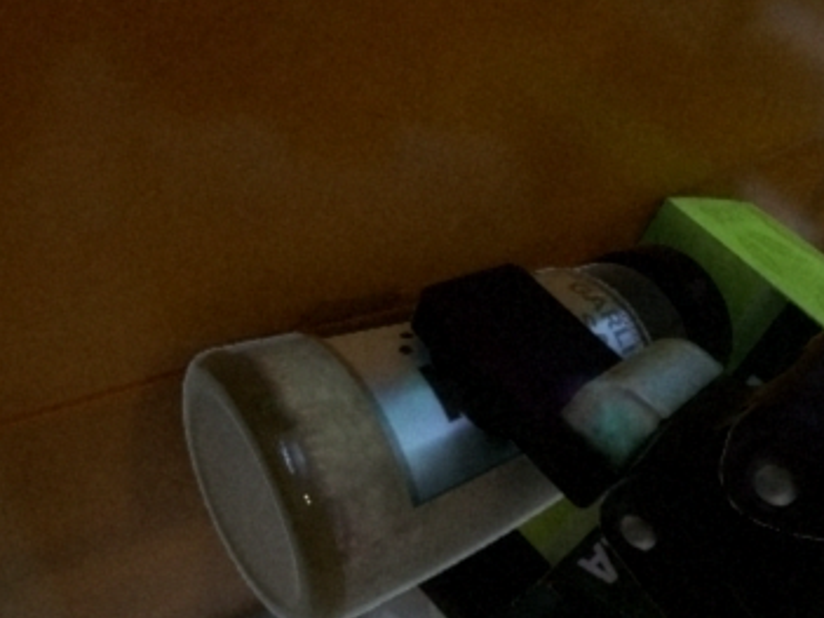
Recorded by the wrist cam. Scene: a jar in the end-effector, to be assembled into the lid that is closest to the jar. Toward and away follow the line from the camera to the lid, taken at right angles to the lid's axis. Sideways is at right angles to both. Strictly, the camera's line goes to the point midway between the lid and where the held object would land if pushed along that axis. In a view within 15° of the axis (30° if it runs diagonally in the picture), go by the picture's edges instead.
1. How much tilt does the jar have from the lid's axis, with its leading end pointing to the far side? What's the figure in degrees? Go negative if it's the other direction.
6
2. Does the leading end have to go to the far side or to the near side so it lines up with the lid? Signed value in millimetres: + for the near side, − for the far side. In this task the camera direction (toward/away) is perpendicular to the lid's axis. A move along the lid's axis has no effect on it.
-9.0
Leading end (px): (613, 347)
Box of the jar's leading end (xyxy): [546, 263, 690, 427]
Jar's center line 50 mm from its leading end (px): (444, 424)
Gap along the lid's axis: 16.6 mm
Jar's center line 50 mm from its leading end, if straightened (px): (428, 427)
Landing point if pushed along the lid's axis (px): (656, 326)
